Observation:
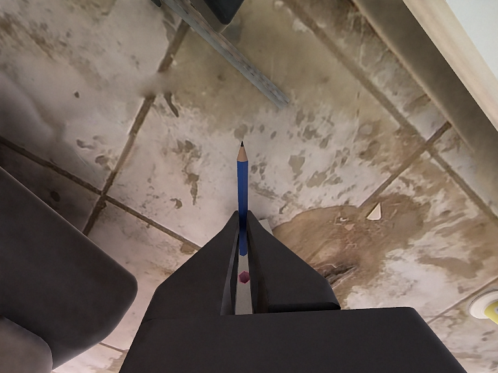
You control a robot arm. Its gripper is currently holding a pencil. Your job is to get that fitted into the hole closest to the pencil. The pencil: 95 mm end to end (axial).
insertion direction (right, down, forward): [0.15, 0.83, 0.54]
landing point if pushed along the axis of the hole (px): [249, 273]
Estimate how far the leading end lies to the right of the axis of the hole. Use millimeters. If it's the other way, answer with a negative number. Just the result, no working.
5.2
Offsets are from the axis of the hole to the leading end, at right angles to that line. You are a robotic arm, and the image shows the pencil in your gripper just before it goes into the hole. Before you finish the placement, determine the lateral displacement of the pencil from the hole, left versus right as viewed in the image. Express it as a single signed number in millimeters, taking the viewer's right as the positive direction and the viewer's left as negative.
+5.2 mm
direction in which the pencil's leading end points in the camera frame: [-0.01, 0.87, 0.50]
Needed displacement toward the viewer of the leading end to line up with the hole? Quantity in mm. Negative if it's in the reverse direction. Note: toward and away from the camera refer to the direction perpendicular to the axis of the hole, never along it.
1.2
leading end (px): [243, 252]
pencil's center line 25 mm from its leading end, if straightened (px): [237, 233]
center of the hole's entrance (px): [244, 277]
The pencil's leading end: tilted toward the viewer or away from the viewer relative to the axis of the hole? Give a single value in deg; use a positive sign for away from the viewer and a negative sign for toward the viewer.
0
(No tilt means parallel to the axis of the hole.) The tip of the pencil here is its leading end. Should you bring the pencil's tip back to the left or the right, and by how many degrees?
The right, 10°
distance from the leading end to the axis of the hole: 5.4 mm
